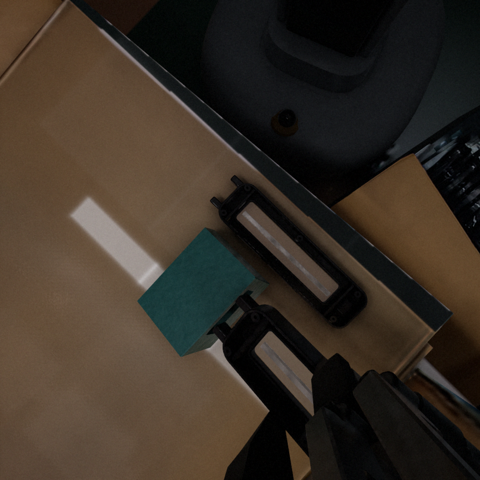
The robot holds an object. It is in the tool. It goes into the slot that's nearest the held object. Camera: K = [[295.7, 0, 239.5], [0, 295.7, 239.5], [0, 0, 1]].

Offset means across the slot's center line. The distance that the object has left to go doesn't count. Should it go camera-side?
No.
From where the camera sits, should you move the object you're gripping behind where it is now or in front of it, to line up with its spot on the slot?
Behind
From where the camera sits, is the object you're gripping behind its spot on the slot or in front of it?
In front
